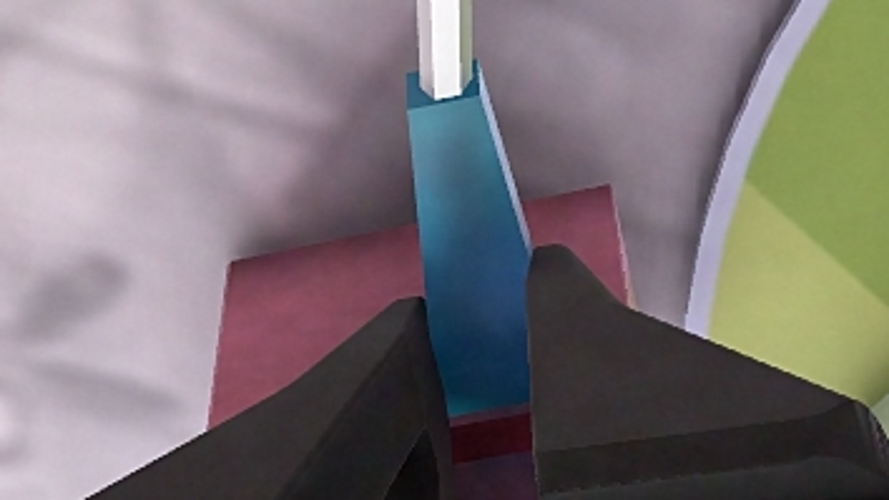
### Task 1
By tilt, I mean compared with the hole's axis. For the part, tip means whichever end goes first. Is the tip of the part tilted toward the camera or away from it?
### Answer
away

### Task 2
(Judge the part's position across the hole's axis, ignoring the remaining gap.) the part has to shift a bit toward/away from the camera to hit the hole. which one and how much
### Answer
toward, 4 mm

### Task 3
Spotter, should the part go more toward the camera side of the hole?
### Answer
Yes

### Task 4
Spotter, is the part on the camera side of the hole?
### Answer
No

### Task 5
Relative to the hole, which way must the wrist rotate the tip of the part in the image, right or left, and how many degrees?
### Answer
Right, 3.4 degrees
